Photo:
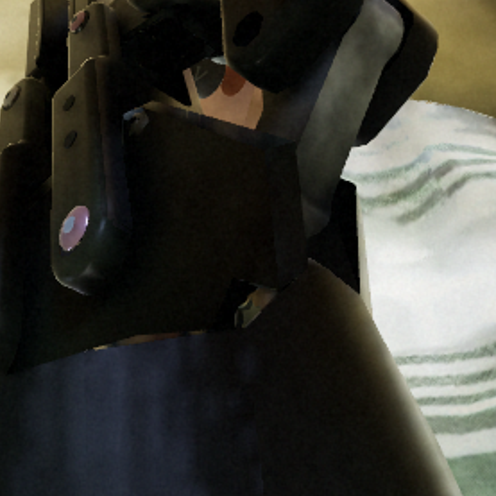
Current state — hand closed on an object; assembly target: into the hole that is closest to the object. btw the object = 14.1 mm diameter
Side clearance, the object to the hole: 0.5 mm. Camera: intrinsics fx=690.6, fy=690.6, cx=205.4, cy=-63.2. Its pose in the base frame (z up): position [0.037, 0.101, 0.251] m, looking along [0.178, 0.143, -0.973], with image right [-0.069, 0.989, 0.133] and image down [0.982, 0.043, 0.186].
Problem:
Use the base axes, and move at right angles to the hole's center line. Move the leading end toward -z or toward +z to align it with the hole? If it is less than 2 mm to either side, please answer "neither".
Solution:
-z
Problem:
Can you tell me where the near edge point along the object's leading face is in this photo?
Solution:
[225, 84]
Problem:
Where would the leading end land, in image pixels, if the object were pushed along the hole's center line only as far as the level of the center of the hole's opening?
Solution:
[234, 87]
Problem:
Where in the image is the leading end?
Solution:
[213, 80]
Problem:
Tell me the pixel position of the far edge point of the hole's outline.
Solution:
[222, 68]
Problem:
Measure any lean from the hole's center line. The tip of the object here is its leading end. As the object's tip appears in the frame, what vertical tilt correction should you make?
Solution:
Tip tilted up
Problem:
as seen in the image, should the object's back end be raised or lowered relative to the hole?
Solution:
it should be lowered.
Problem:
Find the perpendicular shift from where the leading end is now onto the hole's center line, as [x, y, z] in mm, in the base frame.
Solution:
[-3.6, 0.5, -3.8]
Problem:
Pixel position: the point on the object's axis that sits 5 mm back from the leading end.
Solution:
[201, 72]
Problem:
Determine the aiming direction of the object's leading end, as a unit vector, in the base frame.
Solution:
[0.56, 0.80, -0.19]
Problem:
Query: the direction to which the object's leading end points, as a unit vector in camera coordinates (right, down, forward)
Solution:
[0.73, 0.55, 0.41]
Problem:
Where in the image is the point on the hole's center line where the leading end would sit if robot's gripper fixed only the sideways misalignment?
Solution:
[214, 64]
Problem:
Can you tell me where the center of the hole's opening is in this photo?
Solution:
[234, 72]
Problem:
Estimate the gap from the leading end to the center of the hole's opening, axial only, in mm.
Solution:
7.9
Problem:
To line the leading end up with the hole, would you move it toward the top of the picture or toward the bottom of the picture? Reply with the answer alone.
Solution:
Up
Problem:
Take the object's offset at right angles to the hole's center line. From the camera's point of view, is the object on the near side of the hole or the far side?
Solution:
The near side.
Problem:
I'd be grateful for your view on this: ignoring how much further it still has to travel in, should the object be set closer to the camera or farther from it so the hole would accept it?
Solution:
farther
